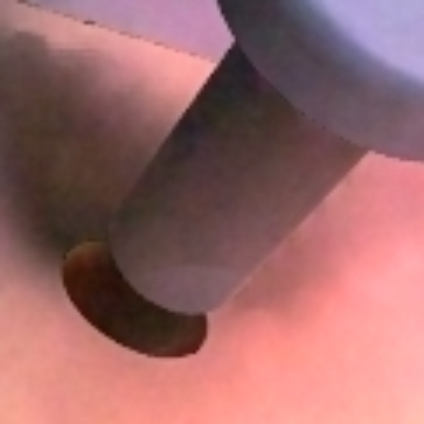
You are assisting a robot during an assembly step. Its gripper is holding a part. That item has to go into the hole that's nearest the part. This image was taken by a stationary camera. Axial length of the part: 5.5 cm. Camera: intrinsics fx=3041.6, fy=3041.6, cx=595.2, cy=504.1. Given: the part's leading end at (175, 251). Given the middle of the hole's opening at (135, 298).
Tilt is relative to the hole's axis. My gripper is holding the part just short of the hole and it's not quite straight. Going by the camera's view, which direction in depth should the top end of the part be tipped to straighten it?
Away from the camera
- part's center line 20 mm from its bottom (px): (261, 146)
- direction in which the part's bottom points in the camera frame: [-0.50, 0.42, 0.76]
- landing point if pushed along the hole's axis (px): (143, 302)
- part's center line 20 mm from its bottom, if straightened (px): (272, 103)
